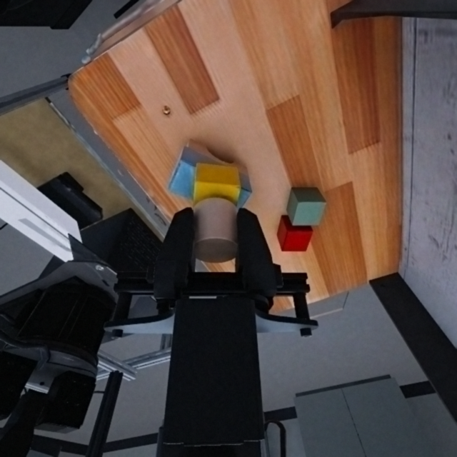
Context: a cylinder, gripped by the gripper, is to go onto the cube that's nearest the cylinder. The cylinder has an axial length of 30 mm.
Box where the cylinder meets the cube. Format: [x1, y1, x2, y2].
[160, 160, 280, 280]
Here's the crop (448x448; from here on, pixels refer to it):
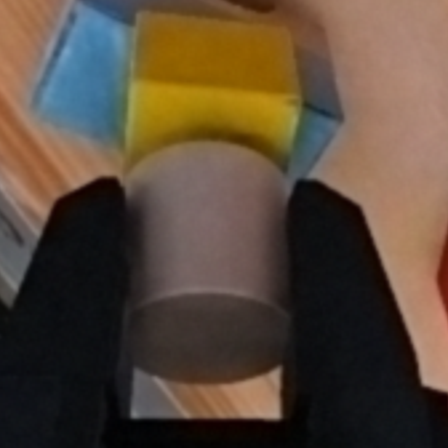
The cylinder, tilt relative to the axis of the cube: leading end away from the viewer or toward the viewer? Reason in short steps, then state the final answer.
Leading end at (206, 193)
30 mm back along its center line: (204, 341)
If it were straight, that would be at (208, 310)
The difference has a component of 34.9 px away from the viewer
At about 4.71 px/mm, that's 34.9 / 4.71 = 7.4 mm
Its tail end leans asin(7.4 / 30) = 14° that way, so its leading end points toward the viewer
Answer: Toward
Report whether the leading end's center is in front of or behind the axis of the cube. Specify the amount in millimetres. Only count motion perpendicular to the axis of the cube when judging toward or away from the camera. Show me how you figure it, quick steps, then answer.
Leading end at (206, 193), cube at (207, 161)
Gap along the axis ≈ 5.4 mm
Pushed straight on, it lands at (205, 176)
Its miss has a component of 14.6 px away from the viewer
Scale that way ≈ 4.65 px/mm
Offset = 14.6 / 4.65 = 3.1 mm
Answer: 3.1 mm behind
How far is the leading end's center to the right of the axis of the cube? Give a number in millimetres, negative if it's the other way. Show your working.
Leading end at (206, 193), cube at (207, 161)
Gap along the axis ≈ 5.4 mm
Pushed straight on, it lands at (205, 176)
Its miss has a component of 2.3 px to the left
Scale that way ≈ 5.59 px/mm
Offset = 2.3 / 5.59 = 0.4 mm
Answer: -0.4
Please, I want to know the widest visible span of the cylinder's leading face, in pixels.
167
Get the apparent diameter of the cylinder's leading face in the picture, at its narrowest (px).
107
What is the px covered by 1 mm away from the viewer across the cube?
4.7
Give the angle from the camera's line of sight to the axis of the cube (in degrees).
34
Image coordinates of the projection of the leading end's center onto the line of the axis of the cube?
(208, 179)
